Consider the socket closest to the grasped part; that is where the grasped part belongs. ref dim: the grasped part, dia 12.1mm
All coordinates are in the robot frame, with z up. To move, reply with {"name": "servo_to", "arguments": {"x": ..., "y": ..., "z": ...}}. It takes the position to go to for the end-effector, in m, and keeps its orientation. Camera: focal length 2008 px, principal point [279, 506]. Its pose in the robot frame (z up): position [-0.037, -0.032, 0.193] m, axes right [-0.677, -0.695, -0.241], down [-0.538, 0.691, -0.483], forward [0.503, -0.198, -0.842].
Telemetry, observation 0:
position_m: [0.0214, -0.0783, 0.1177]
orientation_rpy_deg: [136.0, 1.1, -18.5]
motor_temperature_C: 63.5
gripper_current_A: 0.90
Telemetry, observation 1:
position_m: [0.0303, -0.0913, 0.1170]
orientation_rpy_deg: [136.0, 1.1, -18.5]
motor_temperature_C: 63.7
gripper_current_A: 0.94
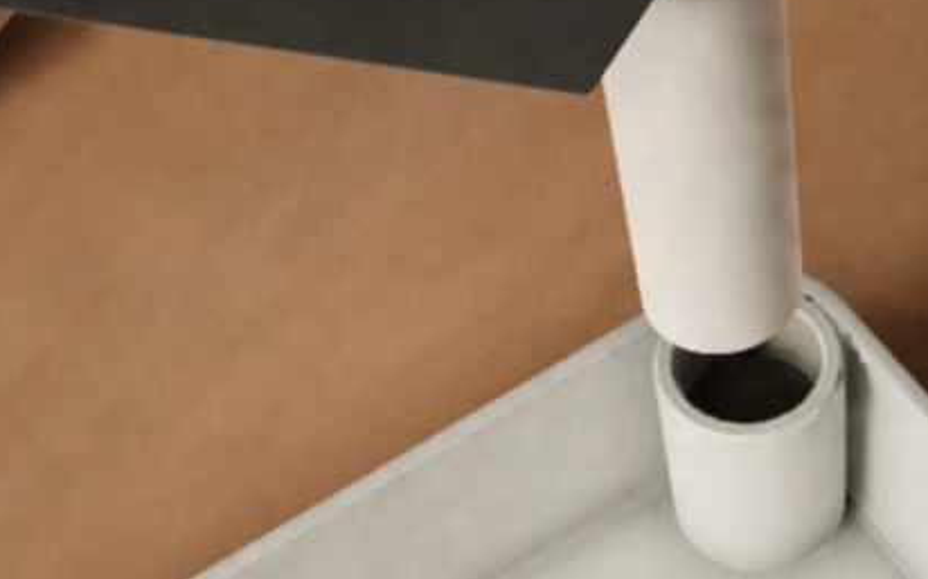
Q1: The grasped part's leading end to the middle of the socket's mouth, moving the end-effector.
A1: {"name": "servo_to", "arguments": {"x": 0.0329, "y": -0.0964, "z": 0.0984}}
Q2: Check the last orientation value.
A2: [136.0, 1.1, -18.5]
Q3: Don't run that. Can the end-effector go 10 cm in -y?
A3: {"name": "servo_to", "arguments": {"x": 0.0303, "y": -0.1913, "z": 0.1170}}
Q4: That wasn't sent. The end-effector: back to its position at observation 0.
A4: {"name": "servo_to", "arguments": {"x": 0.0214, "y": -0.0783, "z": 0.1177}}
